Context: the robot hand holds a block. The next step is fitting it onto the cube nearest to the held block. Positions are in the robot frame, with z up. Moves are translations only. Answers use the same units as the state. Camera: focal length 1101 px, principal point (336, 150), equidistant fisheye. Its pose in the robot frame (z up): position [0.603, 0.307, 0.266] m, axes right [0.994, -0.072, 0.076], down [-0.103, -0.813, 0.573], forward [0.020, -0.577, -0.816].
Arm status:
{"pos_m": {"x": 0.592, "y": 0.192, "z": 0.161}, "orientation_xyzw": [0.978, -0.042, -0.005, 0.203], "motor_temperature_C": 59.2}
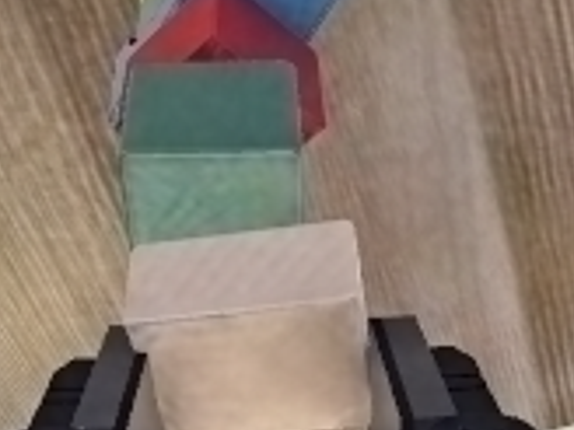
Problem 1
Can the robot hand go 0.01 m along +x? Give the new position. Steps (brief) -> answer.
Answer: Now at {"x": 0.592, "y": 0.192, "z": 0.161}
Move by {"x": 0.010, "y": 0.000, "z": 0.000}
x: 0.592 + 0.010 = 0.602
y: 0.192 + 0.000 = 0.192
z: 0.161 + 0.000 = 0.161
Final answer: {"x": 0.602, "y": 0.192, "z": 0.161}
